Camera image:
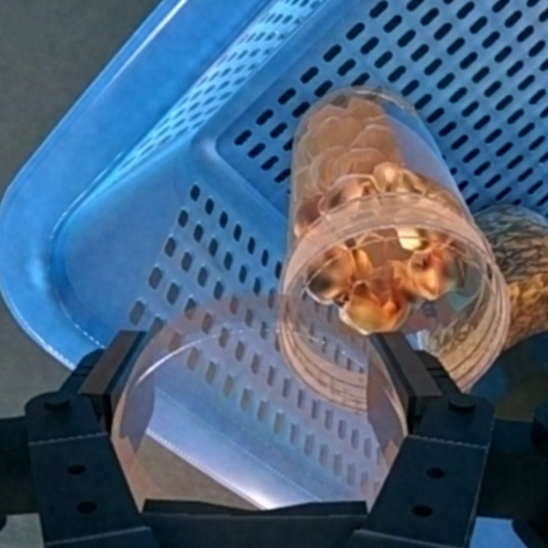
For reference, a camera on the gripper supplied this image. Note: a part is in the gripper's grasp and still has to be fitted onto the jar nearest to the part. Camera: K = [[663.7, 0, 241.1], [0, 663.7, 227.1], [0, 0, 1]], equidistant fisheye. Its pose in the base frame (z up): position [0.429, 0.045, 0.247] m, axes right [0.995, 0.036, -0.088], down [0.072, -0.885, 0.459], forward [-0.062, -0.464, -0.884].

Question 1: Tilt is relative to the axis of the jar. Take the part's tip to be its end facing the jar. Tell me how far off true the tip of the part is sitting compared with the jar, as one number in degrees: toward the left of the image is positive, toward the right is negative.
5°

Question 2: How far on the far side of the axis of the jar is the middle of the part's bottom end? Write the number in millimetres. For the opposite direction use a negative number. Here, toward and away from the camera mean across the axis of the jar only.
1.4

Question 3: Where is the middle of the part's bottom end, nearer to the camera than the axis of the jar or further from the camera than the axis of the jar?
Further

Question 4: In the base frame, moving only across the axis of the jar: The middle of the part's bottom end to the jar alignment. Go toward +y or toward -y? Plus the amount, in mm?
+y, 5.6 mm

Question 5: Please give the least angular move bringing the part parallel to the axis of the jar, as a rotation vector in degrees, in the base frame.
[15, -3, 0]

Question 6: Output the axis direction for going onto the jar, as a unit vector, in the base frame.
[0.00, 0.00, -1.00]

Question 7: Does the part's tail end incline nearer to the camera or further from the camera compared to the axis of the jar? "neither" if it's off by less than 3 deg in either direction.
Nearer

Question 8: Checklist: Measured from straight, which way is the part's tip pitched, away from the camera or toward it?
The tip is pitched 14° away from the camera.

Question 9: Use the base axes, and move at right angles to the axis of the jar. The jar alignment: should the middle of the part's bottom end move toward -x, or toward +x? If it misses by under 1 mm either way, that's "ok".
+x

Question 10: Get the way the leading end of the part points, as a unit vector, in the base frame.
[-0.05, -0.25, -0.97]

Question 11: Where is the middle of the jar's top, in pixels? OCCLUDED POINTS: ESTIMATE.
(395, 329)

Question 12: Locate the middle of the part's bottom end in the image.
(259, 421)

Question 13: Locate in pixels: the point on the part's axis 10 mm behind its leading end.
(259, 447)

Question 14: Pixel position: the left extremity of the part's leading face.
(126, 426)

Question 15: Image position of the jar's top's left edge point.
(276, 335)

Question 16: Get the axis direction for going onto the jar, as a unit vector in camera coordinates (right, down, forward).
[0.09, -0.46, 0.88]

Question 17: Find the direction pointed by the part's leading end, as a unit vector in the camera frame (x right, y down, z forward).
[0.03, -0.22, 0.97]

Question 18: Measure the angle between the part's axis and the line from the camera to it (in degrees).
30 deg

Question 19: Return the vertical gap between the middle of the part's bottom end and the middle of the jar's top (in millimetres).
27.1 mm

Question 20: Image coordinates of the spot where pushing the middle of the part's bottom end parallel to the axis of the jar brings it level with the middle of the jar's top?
(267, 340)
